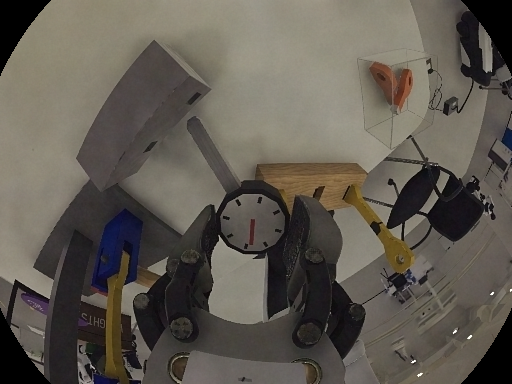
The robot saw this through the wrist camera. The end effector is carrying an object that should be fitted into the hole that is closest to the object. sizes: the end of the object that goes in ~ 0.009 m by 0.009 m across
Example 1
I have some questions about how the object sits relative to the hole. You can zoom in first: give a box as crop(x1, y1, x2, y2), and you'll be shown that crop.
crop(140, 70, 240, 170)
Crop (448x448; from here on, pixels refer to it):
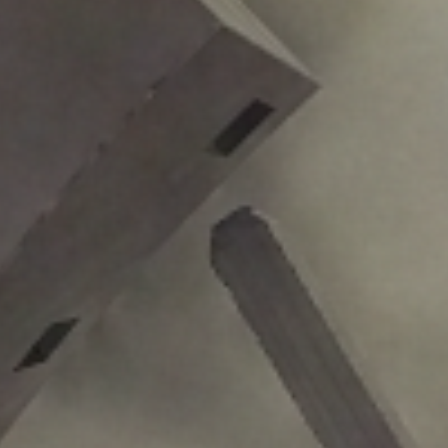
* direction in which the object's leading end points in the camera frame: [-0.50, -0.83, -0.25]

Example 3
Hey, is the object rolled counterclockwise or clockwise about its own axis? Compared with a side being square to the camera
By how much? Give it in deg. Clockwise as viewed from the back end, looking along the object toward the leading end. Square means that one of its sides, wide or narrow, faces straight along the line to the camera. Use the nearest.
Hard to tell from this view: probably between 11° counterclockwise and 42° counterclockwise. A closer look or another angle would help.
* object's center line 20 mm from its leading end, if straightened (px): (330, 325)

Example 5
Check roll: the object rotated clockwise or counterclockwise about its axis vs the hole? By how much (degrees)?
Unclear from this view: probably between 11° clockwise and 20° counterclockwise. A closer look or another angle would help.

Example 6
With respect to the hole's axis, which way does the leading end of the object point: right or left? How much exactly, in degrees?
11° right

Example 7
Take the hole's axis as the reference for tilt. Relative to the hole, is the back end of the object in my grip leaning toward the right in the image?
No
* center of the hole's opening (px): (240, 129)

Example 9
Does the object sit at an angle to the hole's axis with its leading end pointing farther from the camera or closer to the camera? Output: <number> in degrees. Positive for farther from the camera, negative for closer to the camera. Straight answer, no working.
1
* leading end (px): (232, 217)
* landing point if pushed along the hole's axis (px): (195, 176)
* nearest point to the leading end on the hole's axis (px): (278, 170)
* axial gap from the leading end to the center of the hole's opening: 8.0 mm
